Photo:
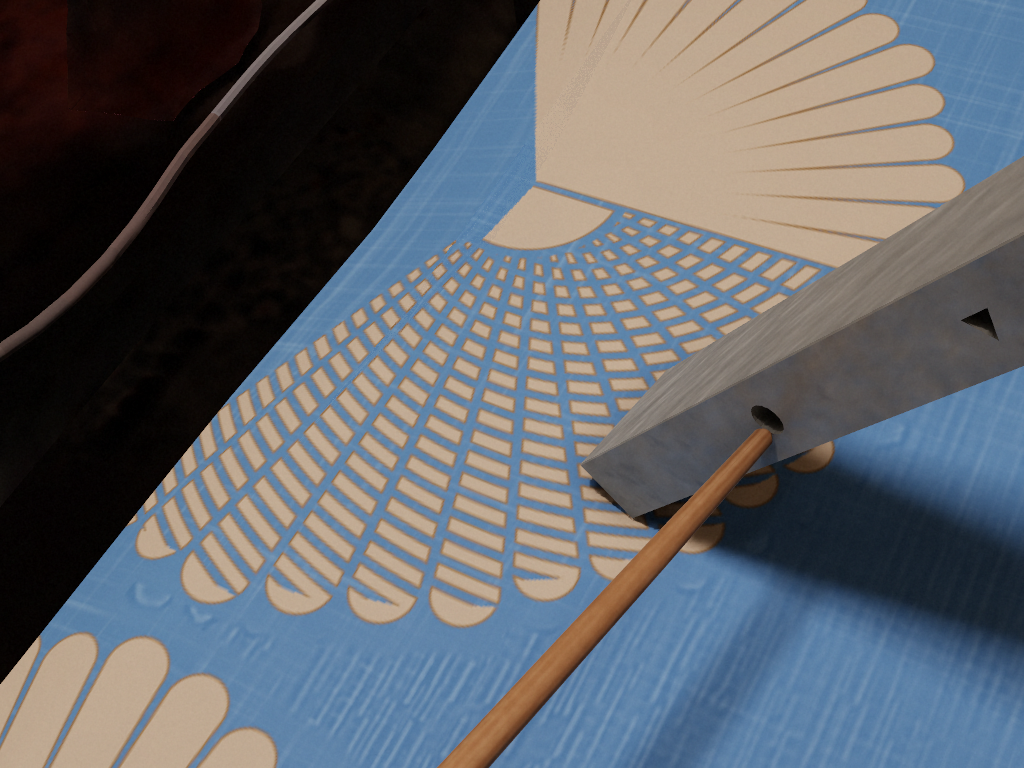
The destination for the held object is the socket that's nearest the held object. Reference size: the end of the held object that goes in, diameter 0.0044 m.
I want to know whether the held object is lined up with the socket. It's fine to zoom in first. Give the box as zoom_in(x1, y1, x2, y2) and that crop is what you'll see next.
zoom_in(640, 380, 810, 550)
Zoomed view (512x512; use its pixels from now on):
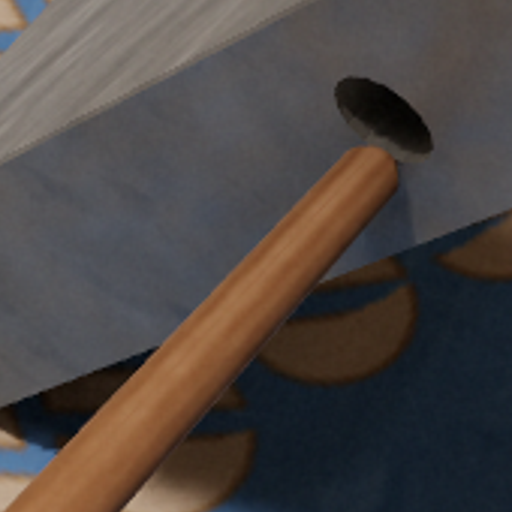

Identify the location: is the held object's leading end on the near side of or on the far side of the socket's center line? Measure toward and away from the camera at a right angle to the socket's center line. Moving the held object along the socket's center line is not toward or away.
Far side

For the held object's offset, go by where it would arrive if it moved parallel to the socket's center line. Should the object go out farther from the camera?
No

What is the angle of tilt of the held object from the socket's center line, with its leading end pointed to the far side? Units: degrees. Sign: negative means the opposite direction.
+4

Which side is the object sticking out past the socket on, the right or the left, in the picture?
right

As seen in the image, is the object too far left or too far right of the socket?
Too far right

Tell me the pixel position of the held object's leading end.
(381, 160)

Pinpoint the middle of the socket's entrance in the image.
(383, 120)

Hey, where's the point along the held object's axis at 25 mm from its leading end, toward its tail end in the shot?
(129, 439)

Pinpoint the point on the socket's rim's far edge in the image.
(365, 142)

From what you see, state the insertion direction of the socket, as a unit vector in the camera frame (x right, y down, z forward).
[0.64, -0.66, 0.40]

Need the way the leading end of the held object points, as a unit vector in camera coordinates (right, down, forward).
[0.65, -0.61, 0.46]

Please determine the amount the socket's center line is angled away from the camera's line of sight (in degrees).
61 degrees

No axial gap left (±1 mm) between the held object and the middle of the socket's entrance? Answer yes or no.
Yes

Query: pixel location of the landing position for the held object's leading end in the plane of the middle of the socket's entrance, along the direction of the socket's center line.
(384, 157)

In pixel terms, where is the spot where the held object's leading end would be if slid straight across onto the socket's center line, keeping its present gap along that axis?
(381, 123)
